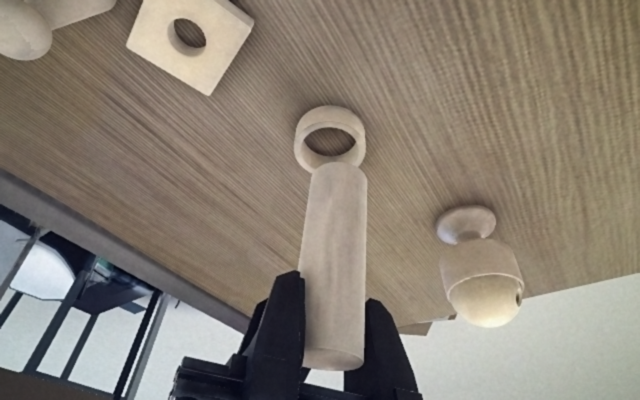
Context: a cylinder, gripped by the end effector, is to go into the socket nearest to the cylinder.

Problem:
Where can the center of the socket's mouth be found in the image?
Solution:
(329, 151)
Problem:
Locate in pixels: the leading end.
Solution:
(339, 180)
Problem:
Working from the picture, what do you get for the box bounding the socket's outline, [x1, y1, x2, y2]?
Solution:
[301, 127, 358, 172]
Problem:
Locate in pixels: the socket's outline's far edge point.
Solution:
(329, 172)
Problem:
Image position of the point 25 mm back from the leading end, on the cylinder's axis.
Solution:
(335, 219)
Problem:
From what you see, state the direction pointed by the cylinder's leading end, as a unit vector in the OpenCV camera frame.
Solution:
[0.09, -0.78, 0.61]
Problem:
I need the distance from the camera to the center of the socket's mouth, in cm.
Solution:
20.8 cm
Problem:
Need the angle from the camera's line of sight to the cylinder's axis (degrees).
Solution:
49
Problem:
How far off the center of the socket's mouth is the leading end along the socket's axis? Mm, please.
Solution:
23.2 mm
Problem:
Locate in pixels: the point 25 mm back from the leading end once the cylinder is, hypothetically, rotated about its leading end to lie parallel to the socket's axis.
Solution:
(338, 216)
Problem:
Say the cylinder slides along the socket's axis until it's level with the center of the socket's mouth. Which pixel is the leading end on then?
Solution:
(339, 152)
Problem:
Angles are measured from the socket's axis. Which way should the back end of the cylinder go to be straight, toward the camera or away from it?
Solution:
Toward the camera, by 5°.
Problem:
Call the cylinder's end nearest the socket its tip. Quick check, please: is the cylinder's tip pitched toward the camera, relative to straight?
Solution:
Yes
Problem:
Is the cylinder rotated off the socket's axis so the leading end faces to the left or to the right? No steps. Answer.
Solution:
right
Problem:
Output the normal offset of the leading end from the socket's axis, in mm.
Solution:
5.7
